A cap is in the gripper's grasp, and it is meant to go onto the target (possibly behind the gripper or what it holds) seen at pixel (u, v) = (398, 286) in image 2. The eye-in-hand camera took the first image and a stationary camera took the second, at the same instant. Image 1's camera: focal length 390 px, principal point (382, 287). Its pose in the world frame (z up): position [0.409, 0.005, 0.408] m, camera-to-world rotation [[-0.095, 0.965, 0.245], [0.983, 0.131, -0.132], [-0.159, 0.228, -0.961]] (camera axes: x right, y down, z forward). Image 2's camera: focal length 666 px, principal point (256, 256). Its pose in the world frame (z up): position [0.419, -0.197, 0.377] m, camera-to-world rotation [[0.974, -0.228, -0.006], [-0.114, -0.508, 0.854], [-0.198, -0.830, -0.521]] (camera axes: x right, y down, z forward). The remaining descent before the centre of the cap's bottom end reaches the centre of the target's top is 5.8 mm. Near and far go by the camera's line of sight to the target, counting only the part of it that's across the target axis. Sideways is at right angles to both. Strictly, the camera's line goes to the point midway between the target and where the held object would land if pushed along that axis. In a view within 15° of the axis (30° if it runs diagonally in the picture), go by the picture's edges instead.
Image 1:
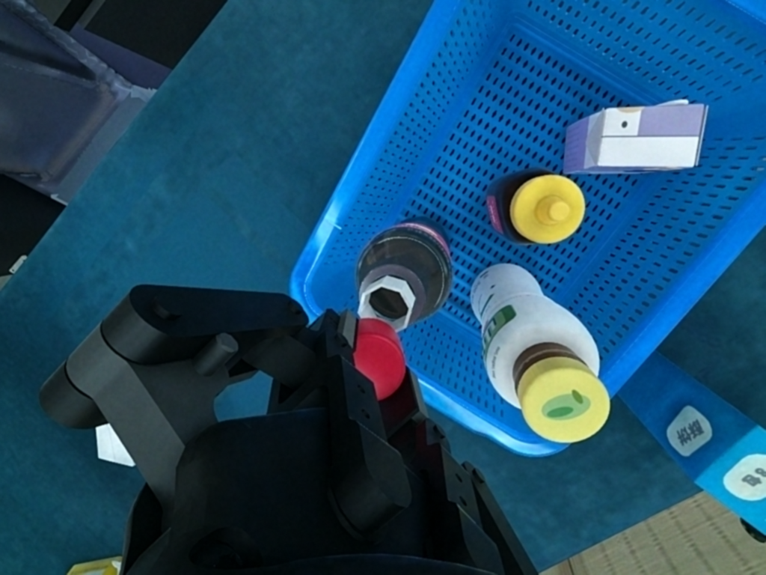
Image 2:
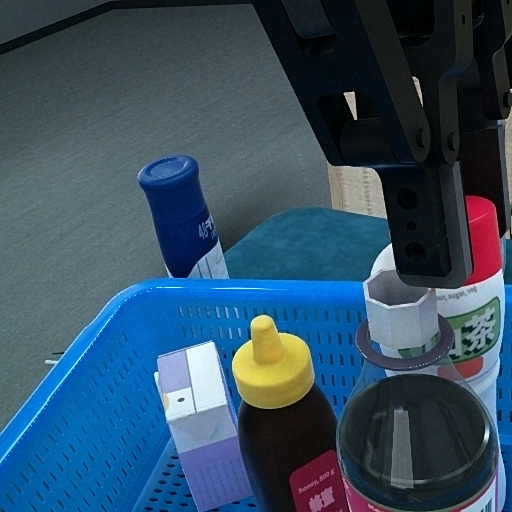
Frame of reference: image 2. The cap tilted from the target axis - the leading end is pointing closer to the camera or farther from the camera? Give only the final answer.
closer

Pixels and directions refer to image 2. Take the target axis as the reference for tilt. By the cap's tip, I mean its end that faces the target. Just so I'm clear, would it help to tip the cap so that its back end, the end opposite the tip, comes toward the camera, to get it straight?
Yes

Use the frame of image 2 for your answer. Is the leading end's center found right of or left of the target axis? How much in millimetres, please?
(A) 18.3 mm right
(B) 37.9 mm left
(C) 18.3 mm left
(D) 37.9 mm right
A

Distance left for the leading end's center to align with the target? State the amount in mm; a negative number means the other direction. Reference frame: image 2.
18.3
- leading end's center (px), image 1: (367, 349)
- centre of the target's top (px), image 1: (384, 310)
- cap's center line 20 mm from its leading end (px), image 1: (368, 369)
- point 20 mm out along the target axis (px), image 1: (376, 324)
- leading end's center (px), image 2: (453, 268)
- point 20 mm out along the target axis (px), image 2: (393, 236)
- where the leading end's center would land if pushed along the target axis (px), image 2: (454, 282)
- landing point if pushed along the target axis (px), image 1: (370, 345)
